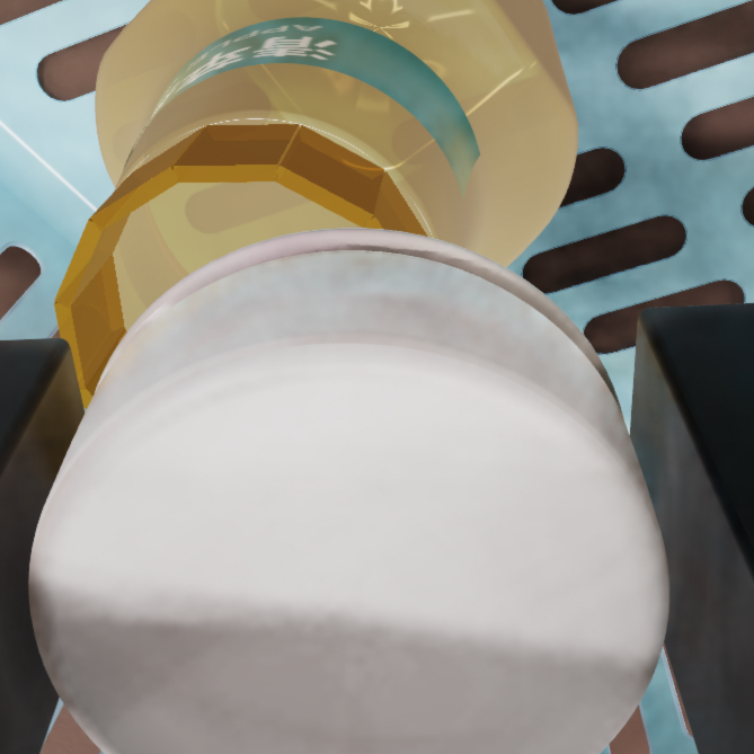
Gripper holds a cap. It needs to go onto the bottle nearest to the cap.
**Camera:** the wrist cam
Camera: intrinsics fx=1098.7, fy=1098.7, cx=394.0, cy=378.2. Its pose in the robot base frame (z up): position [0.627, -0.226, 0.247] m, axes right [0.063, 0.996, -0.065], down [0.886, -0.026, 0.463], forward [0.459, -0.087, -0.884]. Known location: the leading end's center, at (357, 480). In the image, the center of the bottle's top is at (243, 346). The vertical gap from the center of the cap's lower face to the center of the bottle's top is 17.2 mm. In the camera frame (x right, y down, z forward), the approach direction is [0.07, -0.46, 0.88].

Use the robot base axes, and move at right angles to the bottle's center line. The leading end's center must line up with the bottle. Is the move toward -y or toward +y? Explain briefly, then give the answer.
Move to the right ≈ -11.6 mm, along [0.35, 0.94, 0.00]
Move further from the camera ≈ 1.3 mm, along [0.94, -0.35, 0.00]
y: -11.6 × 0.94 + 1.3 × -0.35 = -11.4 mm
Answer: -y
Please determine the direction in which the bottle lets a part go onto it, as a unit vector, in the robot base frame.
[0.00, 0.00, -1.00]
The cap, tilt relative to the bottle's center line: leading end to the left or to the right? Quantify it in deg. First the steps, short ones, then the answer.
Leading end at (357, 480)
10 mm back along its center line: (353, 564)
If it were straight, that would be at (342, 564)
The difference has a component of 10.1 px to the right
At about 15.4 px/mm, that's 10.1 / 15.4 = 0.7 mm
Its tail end leans asin(0.7 / 10) = 4° that way, so its leading end points to the left
Answer: Left, 4°
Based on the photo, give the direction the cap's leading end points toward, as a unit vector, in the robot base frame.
[-0.01, -0.07, -1.00]
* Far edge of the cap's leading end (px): (291, 675)
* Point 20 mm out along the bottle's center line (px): (190, 471)
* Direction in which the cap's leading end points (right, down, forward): [0.00, -0.46, 0.89]
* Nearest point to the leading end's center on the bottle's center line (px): (199, 450)
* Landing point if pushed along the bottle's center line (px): (376, 372)
